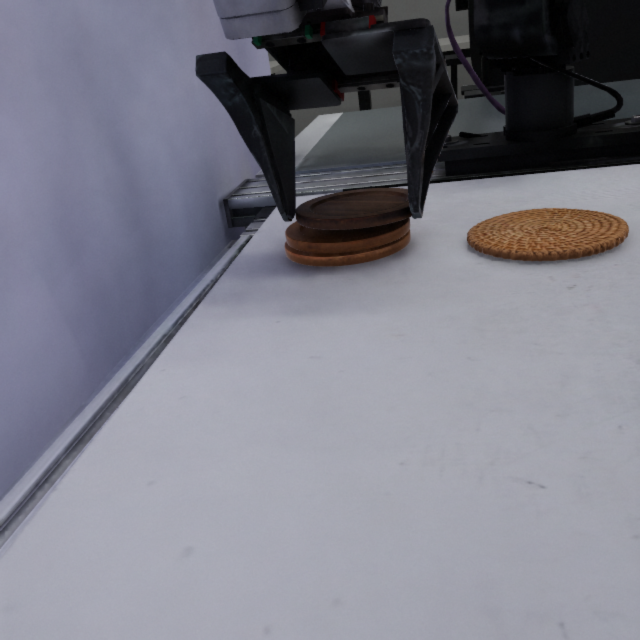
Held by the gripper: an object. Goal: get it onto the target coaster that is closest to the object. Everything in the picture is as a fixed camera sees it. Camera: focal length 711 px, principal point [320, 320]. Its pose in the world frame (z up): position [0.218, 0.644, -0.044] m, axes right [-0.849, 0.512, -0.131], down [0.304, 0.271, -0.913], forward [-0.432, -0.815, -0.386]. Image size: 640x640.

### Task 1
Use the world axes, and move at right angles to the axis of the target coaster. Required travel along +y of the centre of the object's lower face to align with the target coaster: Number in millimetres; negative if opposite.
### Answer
-9
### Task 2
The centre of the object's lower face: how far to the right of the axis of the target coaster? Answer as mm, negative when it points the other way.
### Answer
10
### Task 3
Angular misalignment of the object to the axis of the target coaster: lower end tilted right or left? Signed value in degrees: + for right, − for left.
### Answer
0
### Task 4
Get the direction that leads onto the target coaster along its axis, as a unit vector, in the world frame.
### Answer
[0.00, 0.00, -1.00]
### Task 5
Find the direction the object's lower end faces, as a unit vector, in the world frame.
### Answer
[0.02, 0.01, -1.00]
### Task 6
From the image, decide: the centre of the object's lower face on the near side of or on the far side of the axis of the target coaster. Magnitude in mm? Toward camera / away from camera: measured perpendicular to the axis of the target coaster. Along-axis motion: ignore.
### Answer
Unclear from this view: somewhere between 12 mm to the near side and 0 mm. A closer look or another angle would help.
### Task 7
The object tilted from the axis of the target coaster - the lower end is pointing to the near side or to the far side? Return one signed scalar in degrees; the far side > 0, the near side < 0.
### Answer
-1
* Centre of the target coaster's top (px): [346, 223]
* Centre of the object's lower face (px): [359, 212]
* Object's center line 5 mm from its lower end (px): [358, 205]
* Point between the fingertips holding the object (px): [346, 212]
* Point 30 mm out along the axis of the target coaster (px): [341, 182]
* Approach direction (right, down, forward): [0.13, 0.91, 0.39]
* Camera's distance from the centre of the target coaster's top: 52.0 cm
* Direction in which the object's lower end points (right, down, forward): [0.12, 0.92, 0.37]
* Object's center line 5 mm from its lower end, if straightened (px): [358, 205]
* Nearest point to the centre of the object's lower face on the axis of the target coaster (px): [345, 212]
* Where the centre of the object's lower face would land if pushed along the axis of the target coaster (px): [360, 223]
